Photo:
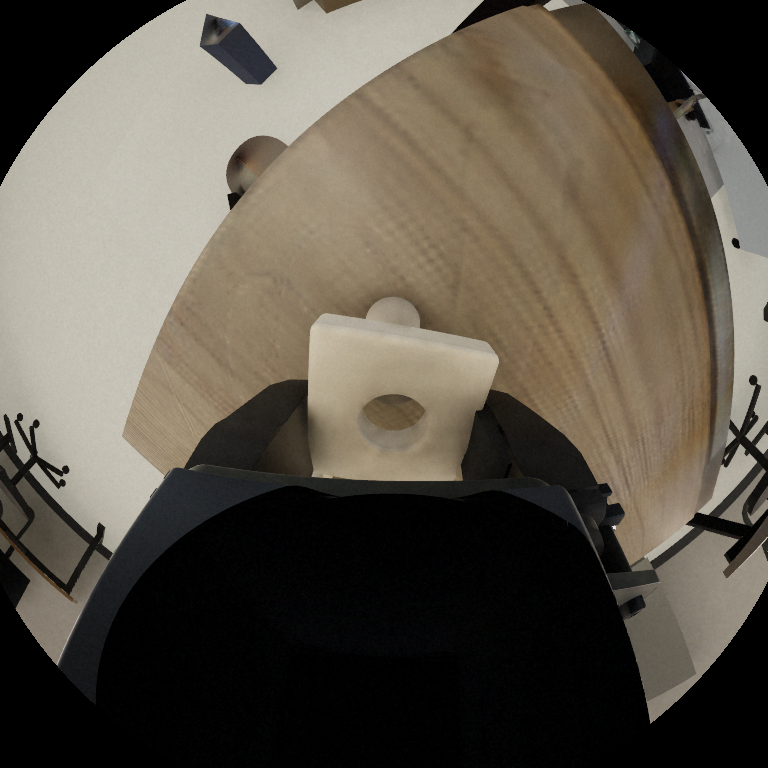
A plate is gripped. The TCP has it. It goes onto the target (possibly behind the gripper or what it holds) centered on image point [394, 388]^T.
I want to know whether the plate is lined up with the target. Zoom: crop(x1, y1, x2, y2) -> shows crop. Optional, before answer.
crop(240, 180, 550, 490)
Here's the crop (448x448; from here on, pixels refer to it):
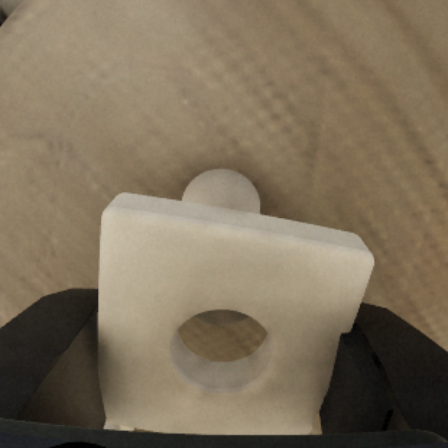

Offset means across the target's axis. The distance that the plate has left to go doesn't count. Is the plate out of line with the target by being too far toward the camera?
No

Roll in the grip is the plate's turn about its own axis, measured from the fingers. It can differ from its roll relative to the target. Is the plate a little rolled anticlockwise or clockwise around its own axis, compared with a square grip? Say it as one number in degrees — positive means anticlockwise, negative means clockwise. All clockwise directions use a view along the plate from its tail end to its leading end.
-9

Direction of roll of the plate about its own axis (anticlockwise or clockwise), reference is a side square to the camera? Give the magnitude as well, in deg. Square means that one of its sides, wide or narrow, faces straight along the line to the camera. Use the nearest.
clockwise, 7 degrees

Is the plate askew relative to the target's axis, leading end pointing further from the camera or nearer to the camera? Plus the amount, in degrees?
nearer, 1 degree

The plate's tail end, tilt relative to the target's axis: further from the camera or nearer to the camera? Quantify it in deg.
further, 1 degree
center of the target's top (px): (222, 300)
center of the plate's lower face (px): (220, 322)
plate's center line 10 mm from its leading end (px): (219, 353)
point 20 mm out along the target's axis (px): (224, 366)
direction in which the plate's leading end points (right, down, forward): [0.05, -0.48, 0.87]

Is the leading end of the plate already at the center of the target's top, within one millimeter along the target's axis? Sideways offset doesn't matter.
yes
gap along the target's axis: 0.8 mm
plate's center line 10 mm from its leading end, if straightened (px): (221, 353)
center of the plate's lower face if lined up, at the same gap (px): (223, 302)
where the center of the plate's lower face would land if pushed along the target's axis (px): (220, 320)
